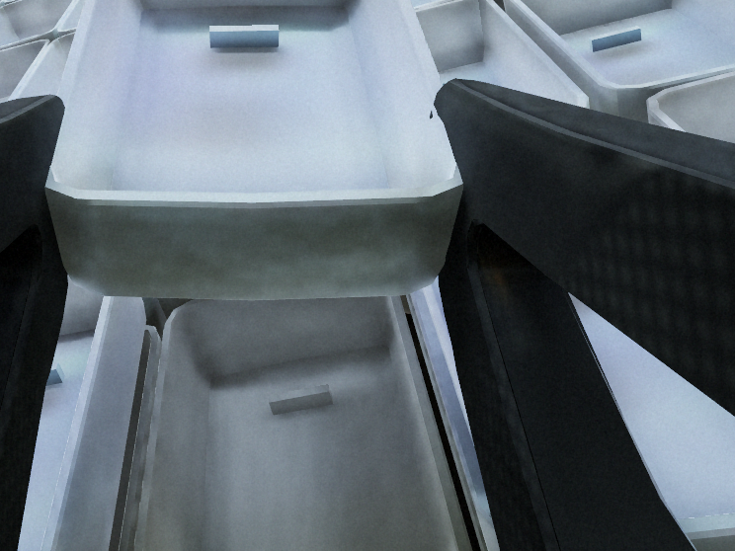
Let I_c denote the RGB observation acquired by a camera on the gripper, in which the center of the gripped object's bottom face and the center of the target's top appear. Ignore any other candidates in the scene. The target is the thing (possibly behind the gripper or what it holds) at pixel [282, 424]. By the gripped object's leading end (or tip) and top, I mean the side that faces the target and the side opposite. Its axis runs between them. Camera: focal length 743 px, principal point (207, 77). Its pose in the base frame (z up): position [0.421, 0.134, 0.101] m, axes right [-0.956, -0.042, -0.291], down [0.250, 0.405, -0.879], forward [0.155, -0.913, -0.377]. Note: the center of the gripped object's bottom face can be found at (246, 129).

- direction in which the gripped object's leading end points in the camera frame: [0.03, 0.80, 0.60]
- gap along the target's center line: 37.7 mm
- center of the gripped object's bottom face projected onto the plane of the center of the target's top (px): (315, 345)
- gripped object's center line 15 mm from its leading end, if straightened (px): (213, 25)
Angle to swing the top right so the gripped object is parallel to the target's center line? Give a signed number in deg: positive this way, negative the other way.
-12
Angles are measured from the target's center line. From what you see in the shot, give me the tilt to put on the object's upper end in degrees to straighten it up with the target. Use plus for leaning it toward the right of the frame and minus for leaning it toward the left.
-12°
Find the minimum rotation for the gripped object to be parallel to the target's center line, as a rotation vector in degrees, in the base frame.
[13, 15, 0]
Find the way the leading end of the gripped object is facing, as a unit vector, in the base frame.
[0.26, -0.22, -0.94]
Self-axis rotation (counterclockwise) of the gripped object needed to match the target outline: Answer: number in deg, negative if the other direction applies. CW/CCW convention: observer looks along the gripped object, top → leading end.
1
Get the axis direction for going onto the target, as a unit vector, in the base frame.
[0.00, 0.00, -1.00]
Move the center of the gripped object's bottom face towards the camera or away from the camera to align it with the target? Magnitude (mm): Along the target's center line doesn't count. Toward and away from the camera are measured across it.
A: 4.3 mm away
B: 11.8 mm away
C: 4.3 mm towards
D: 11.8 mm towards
D
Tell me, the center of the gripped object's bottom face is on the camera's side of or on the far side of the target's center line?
far side
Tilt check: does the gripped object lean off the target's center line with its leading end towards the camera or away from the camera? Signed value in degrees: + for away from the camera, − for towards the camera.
16
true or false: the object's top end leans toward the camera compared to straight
true
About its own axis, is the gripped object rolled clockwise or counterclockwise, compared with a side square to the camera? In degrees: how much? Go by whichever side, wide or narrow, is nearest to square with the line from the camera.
counterclockwise, 1°
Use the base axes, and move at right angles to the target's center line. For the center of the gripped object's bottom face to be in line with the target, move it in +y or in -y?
+y
